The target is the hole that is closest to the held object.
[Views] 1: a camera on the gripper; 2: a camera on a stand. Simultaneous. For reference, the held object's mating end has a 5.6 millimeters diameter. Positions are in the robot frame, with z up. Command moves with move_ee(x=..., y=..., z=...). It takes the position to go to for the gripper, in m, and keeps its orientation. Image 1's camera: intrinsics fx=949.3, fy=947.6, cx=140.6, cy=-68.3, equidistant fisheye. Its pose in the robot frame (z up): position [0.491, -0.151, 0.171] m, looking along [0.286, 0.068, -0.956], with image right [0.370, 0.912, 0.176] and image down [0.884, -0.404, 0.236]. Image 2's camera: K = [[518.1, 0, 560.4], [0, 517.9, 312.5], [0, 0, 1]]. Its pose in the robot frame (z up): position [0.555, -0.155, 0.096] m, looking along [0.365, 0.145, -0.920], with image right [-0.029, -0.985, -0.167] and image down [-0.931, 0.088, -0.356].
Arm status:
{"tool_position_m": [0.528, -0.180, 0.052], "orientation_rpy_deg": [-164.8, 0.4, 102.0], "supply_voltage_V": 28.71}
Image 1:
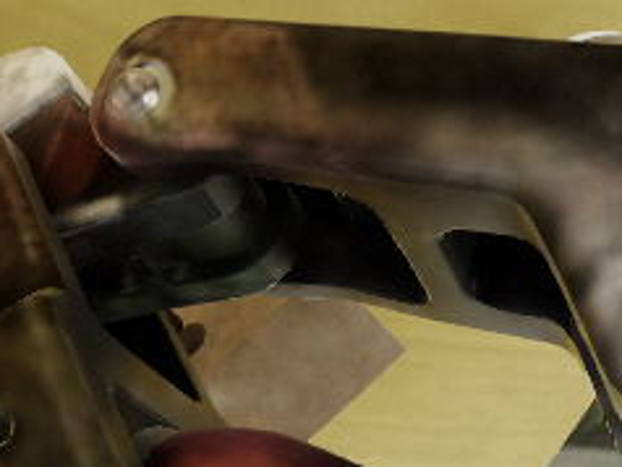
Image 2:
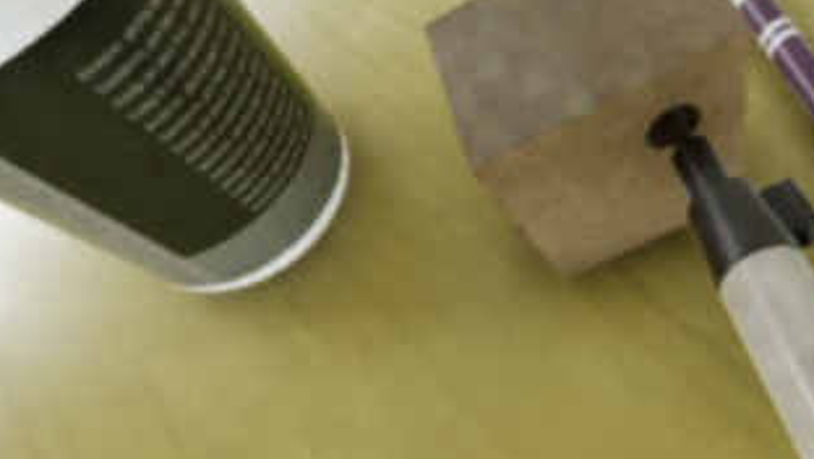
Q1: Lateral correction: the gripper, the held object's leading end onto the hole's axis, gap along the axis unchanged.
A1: move_ee(x=0.528, y=-0.180, z=0.050)

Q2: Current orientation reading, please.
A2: [-164.8, 0.4, 102.0]
